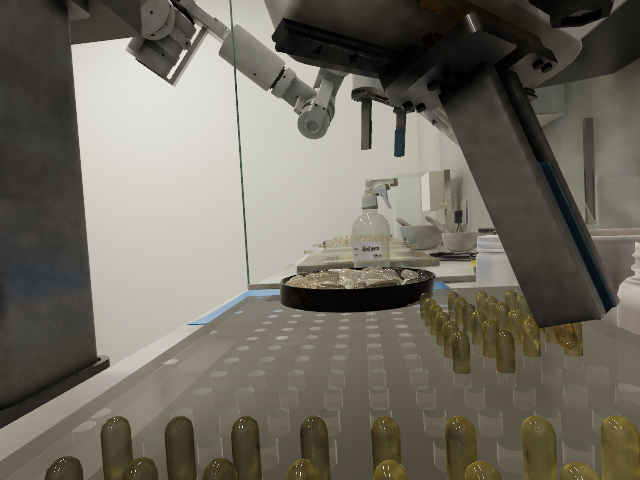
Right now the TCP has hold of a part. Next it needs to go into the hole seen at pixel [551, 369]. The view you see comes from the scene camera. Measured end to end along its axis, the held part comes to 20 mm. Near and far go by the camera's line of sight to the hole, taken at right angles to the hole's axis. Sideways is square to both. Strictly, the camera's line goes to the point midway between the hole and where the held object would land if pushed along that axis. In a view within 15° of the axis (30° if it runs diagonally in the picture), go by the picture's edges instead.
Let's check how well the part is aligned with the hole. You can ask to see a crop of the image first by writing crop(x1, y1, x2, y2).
crop(520, 280, 630, 390)
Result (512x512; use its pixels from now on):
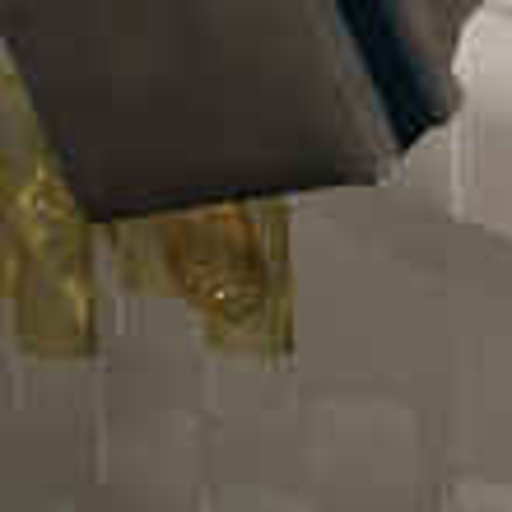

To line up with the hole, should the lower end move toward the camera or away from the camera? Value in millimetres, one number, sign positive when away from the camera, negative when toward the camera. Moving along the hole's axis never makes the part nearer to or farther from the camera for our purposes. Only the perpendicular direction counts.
0.7
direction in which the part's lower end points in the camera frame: [0.23, 0.96, -0.14]
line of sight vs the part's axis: 77°
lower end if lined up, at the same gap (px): [141, 308]
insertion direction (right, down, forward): [0.06, 1.00, 0.04]
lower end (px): [233, 320]

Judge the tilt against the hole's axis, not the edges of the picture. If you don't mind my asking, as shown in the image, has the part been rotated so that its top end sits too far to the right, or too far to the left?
Its top end sits 14° too far to the left.

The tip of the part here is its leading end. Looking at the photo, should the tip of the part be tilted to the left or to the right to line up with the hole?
To the left.
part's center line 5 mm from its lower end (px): [212, 253]

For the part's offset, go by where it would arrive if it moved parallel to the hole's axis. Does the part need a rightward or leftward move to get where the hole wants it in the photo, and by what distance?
Leftward, 5.9 mm

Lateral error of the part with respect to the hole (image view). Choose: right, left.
Right
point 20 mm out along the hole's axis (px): [136, 157]
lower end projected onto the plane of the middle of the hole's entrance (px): [237, 431]
